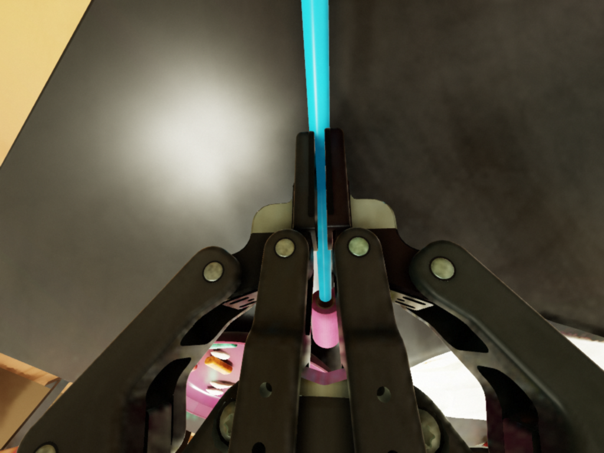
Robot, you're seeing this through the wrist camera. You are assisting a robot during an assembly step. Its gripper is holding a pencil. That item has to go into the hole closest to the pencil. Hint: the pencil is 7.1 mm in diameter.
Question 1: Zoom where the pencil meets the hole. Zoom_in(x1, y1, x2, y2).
zoom_in(270, 240, 370, 340)
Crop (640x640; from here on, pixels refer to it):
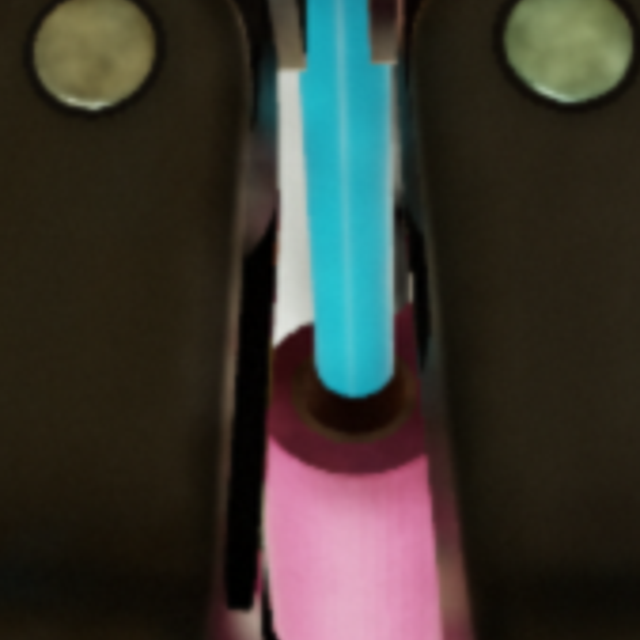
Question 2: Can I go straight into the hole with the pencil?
No. Swing the pencil's back end 5 degrees away from the viewer, pivoting on its leading end. Then guide it straight in.
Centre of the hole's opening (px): (354, 390)
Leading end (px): (354, 365)
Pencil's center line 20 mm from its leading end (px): (349, 224)
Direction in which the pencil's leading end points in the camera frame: [0.08, 0.78, 0.62]
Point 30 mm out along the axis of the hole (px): (346, 155)
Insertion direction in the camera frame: [0.08, 0.83, 0.55]
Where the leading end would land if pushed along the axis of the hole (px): (355, 391)
